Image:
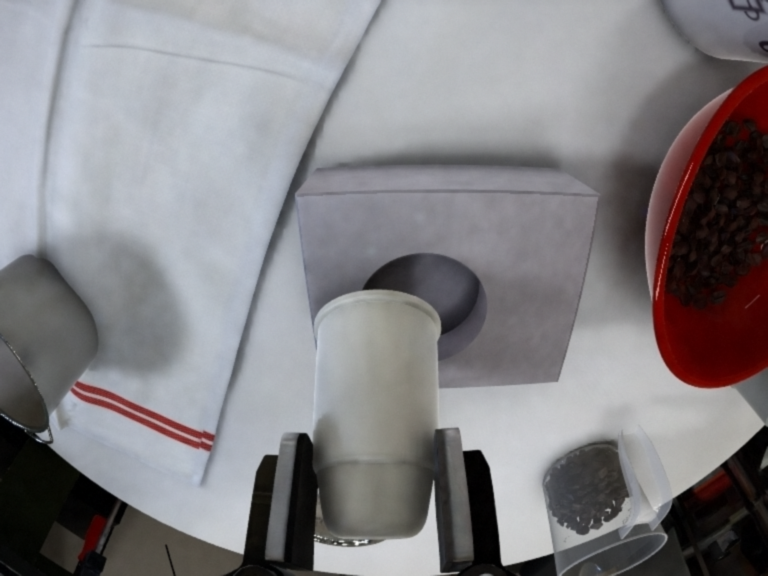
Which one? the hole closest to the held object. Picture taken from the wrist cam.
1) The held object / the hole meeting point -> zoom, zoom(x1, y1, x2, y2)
zoom(130, 136, 570, 576)
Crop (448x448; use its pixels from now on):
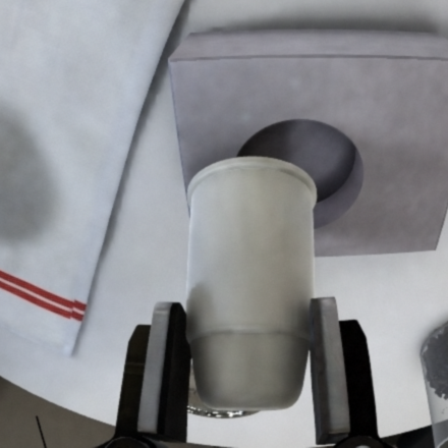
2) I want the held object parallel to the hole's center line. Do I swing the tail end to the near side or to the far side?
Near side
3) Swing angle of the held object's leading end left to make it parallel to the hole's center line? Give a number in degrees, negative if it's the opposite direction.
-1
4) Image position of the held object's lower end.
(252, 195)
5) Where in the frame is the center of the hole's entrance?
(298, 180)
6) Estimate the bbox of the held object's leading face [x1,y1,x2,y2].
[187, 155, 316, 226]
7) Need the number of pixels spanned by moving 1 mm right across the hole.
2.7
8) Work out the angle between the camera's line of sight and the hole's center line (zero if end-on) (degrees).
33
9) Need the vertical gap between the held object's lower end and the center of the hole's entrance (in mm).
9.0
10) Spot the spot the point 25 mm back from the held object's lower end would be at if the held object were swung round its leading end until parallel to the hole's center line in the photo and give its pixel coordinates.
(249, 243)
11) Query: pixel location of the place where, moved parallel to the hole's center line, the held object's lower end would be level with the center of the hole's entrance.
(252, 181)
